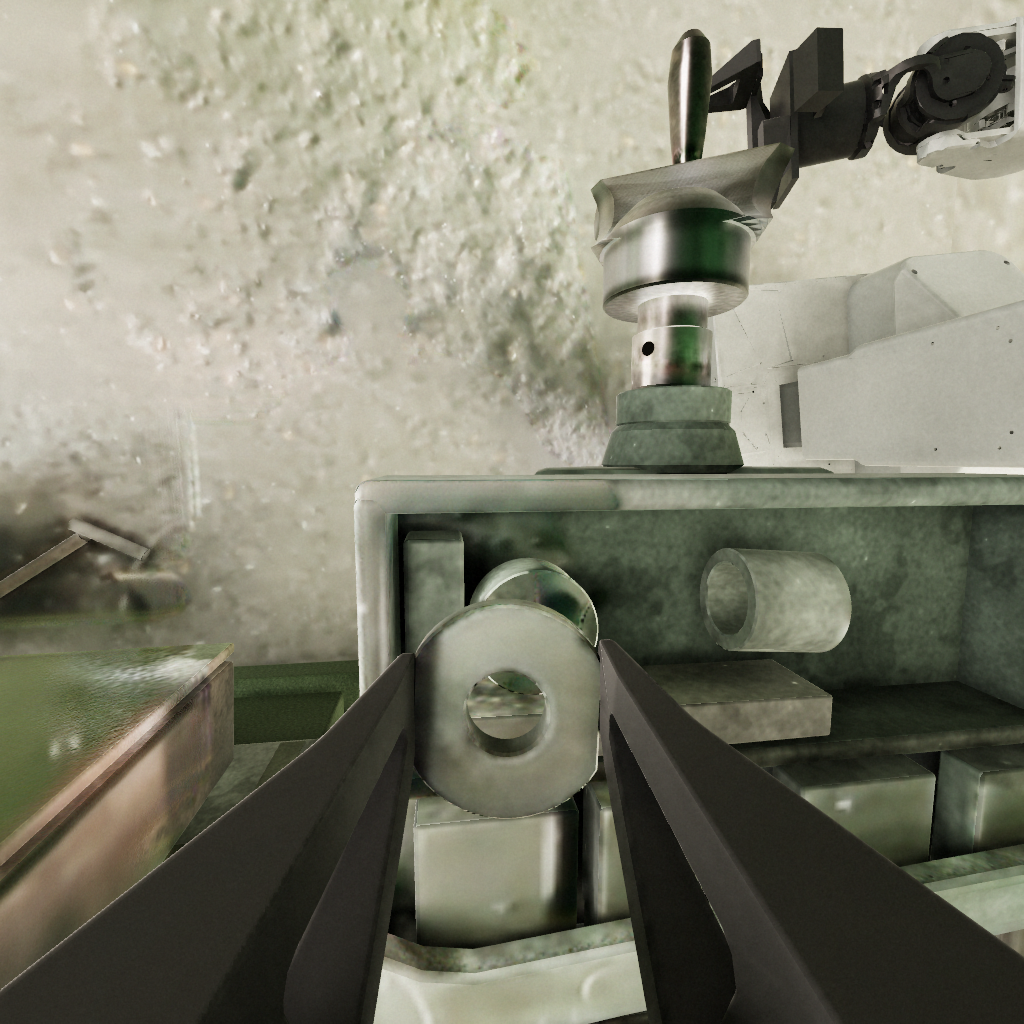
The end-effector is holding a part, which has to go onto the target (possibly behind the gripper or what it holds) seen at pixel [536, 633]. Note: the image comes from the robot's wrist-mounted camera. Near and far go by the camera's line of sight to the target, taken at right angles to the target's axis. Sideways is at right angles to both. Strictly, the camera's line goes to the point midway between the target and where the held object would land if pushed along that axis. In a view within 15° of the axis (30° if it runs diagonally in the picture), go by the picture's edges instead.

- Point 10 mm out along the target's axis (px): (542, 645)

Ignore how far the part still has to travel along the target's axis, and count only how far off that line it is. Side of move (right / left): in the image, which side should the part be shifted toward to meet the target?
Right

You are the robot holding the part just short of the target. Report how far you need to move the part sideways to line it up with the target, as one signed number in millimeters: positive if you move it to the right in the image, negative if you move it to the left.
+14 mm
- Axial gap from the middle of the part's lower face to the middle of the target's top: 42 mm

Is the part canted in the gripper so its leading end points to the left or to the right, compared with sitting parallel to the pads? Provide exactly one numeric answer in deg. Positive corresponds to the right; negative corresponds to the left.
0
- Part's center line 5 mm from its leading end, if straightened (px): (509, 710)

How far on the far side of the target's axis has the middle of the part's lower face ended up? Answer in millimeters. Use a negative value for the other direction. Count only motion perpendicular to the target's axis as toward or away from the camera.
-6

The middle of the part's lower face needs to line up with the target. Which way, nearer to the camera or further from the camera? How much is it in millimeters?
6 mm further
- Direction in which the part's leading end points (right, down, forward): [-0.01, -0.05, 1.00]

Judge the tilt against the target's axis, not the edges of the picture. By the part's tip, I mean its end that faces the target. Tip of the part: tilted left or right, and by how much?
Right by 6°

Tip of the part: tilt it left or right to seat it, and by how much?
Left by 6°
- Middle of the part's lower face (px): (506, 699)
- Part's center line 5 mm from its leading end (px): (505, 709)

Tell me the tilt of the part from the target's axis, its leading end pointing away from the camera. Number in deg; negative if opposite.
6

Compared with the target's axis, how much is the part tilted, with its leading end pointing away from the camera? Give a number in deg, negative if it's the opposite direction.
6
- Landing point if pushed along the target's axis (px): (488, 635)
